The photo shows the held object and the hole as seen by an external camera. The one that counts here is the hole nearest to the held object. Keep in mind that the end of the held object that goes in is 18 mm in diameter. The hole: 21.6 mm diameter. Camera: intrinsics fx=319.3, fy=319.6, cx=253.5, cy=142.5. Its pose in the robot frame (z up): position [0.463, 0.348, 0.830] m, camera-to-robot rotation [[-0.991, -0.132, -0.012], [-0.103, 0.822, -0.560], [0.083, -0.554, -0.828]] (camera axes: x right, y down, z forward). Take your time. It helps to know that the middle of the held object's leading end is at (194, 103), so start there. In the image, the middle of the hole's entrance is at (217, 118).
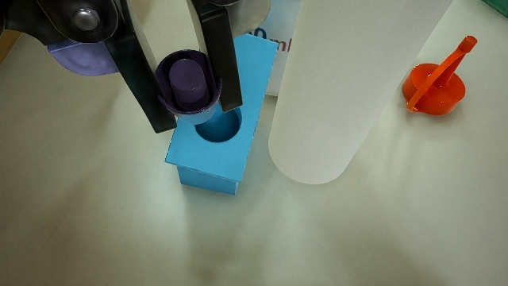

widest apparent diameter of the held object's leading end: 45 px
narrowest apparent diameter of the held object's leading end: 43 px
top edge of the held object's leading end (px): (195, 81)

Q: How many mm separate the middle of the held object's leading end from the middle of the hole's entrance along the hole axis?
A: Can't tell exactly when looking along the axis: probably 22 to 37 mm. A look from the side would settle it.
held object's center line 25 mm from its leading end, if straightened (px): (187, 81)
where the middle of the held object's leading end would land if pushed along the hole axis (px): (199, 118)

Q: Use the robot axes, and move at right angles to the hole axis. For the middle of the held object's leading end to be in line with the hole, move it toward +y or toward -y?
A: -y

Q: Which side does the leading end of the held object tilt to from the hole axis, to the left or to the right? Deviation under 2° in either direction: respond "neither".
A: neither

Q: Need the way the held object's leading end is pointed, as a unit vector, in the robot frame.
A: [0.07, -0.43, -0.90]

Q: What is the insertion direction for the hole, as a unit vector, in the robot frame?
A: [0.08, -0.45, -0.89]

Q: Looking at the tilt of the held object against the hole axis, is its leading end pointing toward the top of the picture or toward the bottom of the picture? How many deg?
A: down, 2°

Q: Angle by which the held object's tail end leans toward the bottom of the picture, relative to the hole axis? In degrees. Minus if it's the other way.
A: -2
